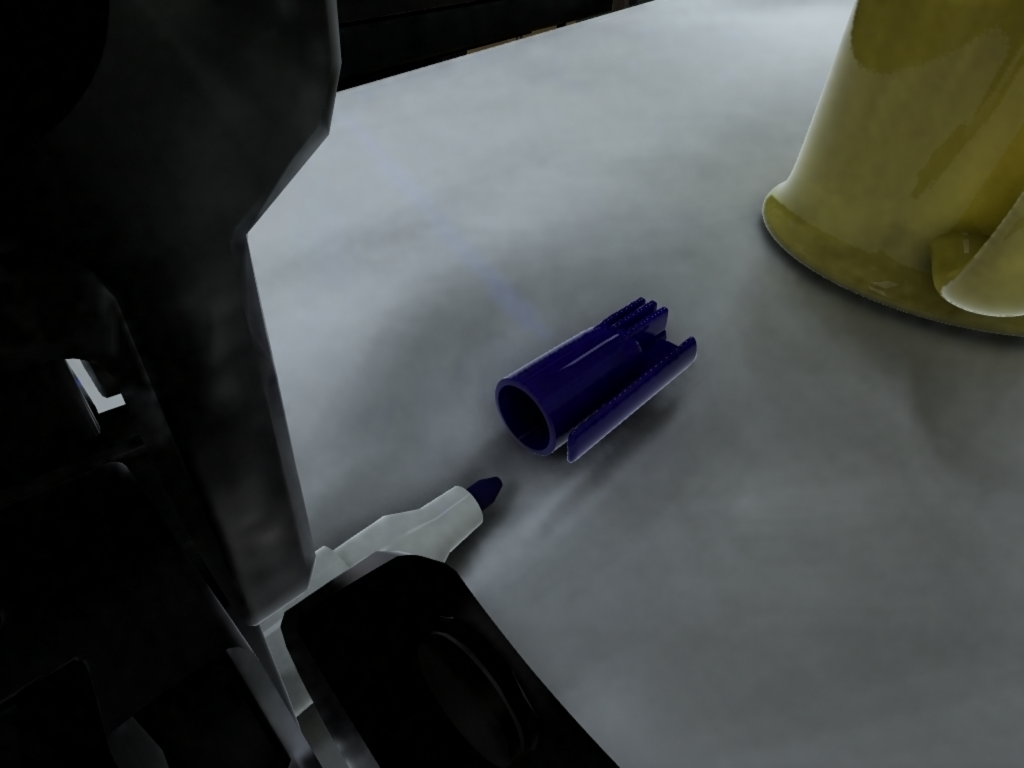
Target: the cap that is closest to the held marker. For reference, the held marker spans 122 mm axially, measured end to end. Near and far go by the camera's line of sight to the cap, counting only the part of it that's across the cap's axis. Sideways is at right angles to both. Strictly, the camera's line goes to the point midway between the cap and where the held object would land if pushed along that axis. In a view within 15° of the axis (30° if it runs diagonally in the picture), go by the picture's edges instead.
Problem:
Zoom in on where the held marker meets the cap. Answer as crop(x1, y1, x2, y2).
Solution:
crop(350, 280, 630, 560)
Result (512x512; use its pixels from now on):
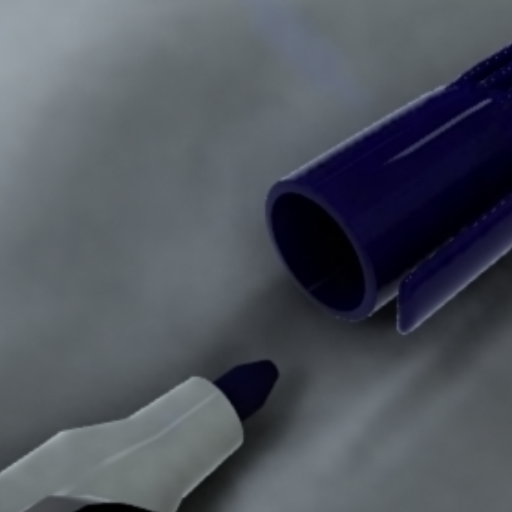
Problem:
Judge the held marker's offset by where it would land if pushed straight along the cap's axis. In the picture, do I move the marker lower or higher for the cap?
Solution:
Move it higher in the picture.
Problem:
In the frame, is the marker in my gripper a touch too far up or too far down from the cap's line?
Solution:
down
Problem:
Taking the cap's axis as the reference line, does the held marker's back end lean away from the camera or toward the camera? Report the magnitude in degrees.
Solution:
6 degrees toward
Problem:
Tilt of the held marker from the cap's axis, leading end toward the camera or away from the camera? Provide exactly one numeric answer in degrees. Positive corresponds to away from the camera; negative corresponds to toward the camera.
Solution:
+6
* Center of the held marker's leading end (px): [275, 365]
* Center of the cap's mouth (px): [316, 252]
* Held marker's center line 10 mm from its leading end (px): [193, 428]
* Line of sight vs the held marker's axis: 61 degrees
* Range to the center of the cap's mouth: 9.1 cm
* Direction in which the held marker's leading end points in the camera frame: [0.69, -0.43, 0.59]
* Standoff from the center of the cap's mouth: 9.9 mm
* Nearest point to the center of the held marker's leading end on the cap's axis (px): [238, 305]
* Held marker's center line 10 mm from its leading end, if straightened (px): [188, 429]
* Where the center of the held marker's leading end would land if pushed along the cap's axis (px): [351, 309]
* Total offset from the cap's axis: 6.5 mm
